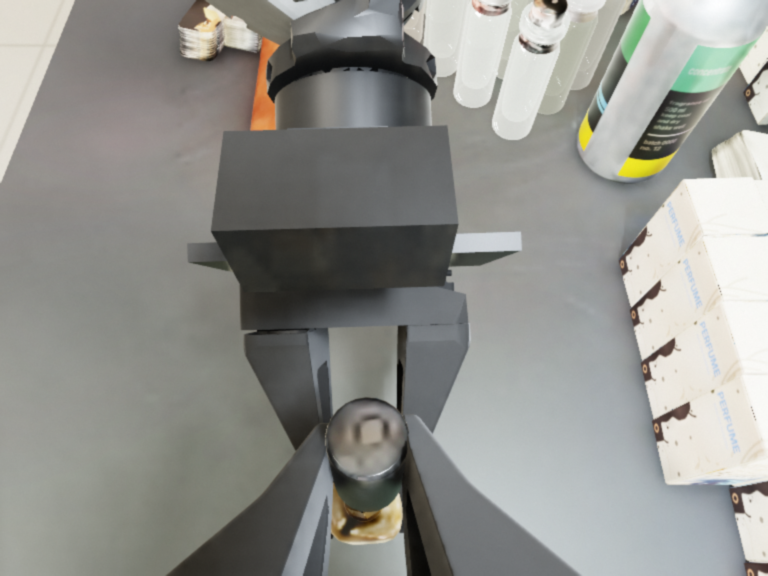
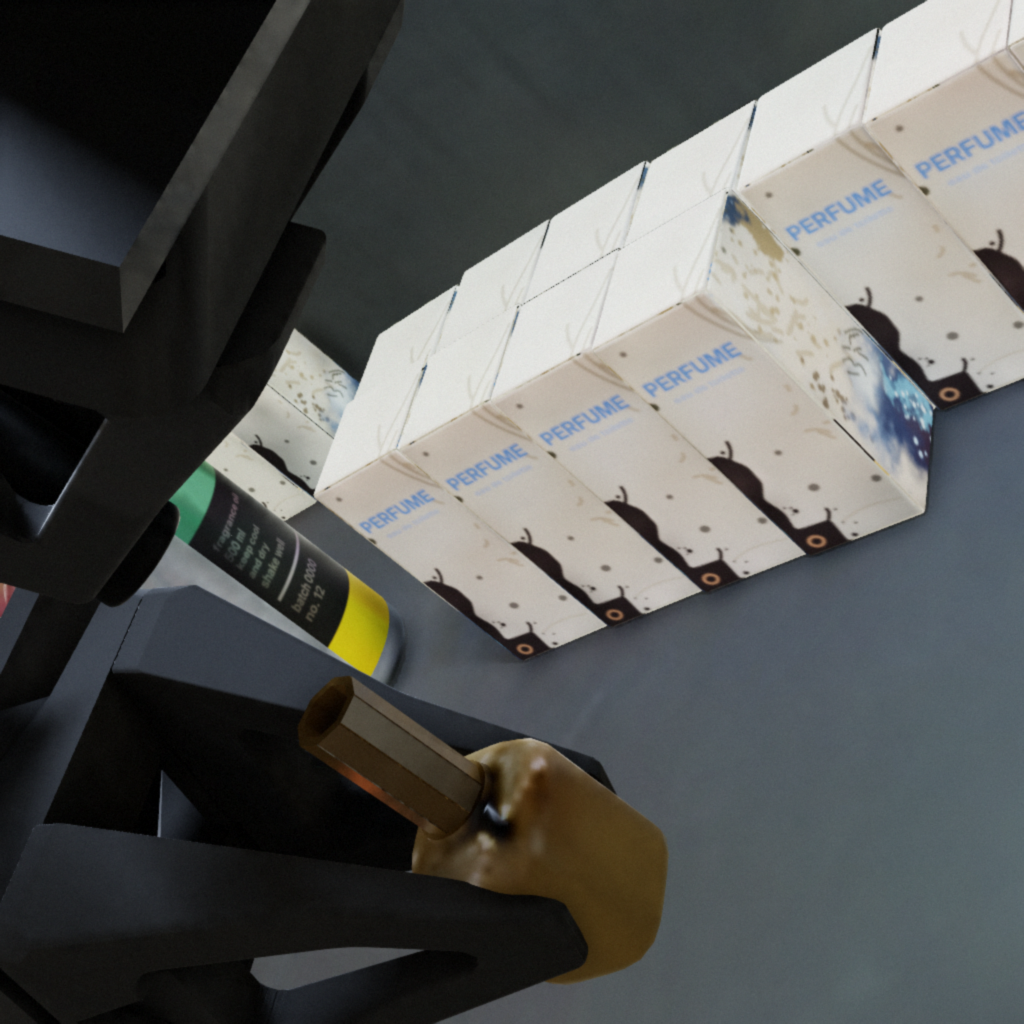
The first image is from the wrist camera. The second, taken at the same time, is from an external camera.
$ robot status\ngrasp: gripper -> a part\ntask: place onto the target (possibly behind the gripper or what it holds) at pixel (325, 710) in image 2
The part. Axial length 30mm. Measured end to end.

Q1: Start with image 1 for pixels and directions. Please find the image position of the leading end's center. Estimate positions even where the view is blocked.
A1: [368, 476]
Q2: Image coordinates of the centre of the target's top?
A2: [360, 490]
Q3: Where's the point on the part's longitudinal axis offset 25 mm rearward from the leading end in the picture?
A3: [367, 443]
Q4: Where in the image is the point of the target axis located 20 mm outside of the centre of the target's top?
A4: [358, 481]
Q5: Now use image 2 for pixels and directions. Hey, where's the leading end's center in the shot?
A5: [147, 559]
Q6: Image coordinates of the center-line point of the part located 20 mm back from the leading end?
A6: [15, 474]
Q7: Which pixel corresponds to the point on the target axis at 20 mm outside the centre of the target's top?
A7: [215, 632]
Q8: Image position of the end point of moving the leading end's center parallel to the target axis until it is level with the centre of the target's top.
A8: [333, 693]
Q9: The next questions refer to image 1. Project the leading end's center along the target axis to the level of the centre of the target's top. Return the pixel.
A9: [370, 492]
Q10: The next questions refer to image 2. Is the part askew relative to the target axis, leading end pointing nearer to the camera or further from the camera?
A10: Nearer
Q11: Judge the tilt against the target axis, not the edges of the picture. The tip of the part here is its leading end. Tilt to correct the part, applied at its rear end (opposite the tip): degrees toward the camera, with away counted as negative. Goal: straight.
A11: 5.8°
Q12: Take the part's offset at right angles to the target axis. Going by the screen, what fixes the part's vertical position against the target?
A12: Bring it lower
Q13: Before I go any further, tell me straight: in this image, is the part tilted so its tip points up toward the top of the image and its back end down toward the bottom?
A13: Yes
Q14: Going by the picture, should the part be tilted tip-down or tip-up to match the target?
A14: tip-down
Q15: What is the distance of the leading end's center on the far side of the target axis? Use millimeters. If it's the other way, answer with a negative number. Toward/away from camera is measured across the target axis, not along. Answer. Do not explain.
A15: 1.2
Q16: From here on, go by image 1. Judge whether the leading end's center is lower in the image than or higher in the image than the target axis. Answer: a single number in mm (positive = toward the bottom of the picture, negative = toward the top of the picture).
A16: 0.5
